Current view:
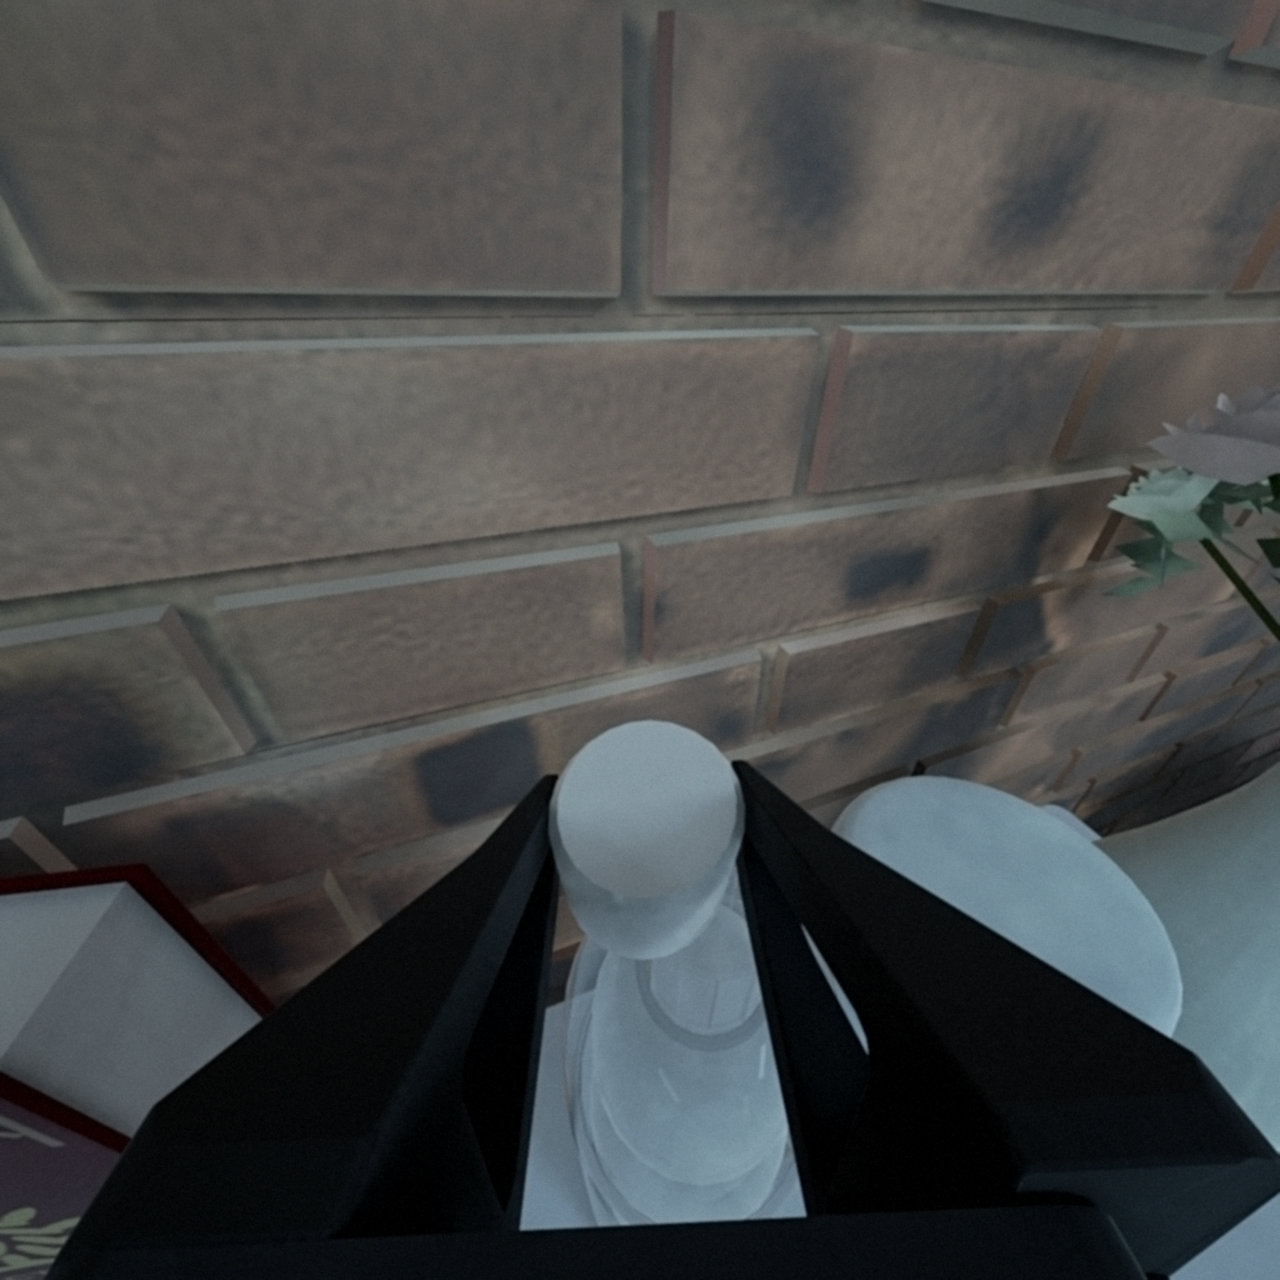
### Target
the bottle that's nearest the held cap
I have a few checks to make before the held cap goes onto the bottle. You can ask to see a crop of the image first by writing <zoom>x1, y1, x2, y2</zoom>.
<zoom>350, 690, 880, 1220</zoom>
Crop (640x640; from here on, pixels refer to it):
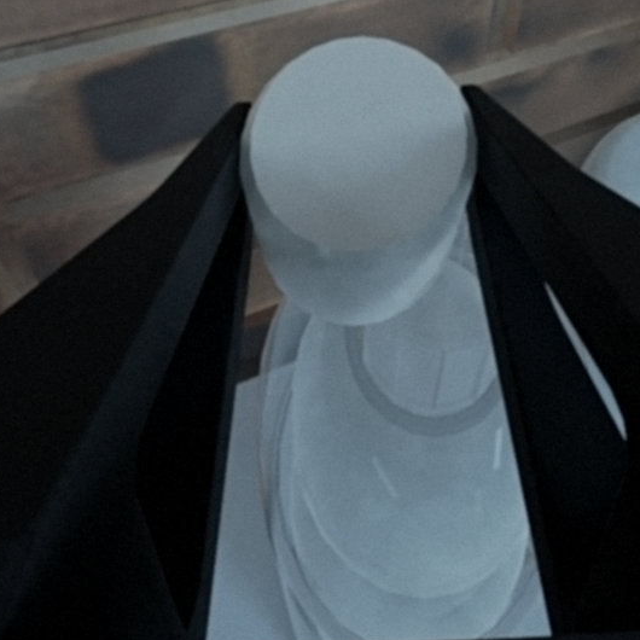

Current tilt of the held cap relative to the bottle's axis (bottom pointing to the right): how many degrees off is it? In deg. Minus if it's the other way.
-1.3

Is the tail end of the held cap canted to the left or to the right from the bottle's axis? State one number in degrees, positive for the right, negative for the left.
1.3

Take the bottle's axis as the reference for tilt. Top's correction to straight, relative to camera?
12.1° away from the camera.
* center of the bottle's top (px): x=439, y=260
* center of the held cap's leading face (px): x=357, y=207
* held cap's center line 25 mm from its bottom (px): x=358, y=145
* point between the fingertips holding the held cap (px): x=356, y=121
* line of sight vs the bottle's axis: 29.2 deg
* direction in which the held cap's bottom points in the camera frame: [0.00, 0.68, 0.73]
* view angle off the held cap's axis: 20.2 deg
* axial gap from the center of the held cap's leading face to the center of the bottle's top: 14.7 mm
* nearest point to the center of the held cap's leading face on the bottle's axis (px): x=445, y=217
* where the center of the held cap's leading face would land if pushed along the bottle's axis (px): x=356, y=250
